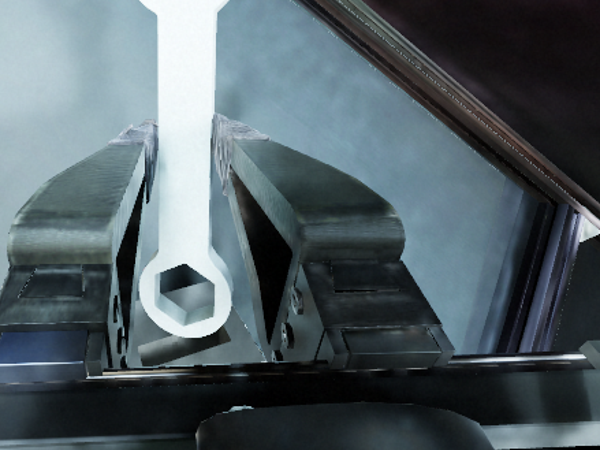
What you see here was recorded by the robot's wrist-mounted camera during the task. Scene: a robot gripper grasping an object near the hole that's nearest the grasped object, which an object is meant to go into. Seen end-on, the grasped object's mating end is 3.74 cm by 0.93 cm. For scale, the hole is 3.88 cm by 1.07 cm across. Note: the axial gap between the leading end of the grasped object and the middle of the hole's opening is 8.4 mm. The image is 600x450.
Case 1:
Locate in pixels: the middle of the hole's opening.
[184, 343]

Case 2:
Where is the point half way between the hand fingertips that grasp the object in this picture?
[184, 124]

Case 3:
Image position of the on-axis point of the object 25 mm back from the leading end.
[186, 274]

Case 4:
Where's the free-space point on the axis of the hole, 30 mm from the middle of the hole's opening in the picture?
[185, 289]

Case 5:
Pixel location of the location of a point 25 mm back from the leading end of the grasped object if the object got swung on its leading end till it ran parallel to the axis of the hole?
[186, 282]

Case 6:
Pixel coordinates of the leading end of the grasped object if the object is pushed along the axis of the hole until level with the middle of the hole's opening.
[185, 344]

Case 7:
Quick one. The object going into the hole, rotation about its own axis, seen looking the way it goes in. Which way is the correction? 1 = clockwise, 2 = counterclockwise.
2

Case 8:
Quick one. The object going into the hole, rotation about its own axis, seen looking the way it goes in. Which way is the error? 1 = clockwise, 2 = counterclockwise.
1

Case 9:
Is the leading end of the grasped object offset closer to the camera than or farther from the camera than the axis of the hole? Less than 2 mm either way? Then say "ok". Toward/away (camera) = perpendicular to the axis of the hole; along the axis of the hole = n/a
ok

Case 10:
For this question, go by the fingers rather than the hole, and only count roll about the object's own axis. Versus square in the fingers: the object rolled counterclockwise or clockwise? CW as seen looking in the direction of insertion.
clockwise

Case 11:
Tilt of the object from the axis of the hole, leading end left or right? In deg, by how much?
1° right

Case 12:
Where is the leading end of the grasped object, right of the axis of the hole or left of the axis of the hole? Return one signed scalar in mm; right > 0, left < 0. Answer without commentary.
0.2

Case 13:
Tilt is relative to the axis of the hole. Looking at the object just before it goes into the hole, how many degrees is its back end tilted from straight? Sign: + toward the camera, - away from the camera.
-11°

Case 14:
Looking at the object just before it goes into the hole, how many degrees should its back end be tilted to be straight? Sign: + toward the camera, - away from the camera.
+11°

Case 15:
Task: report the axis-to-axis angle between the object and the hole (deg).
11
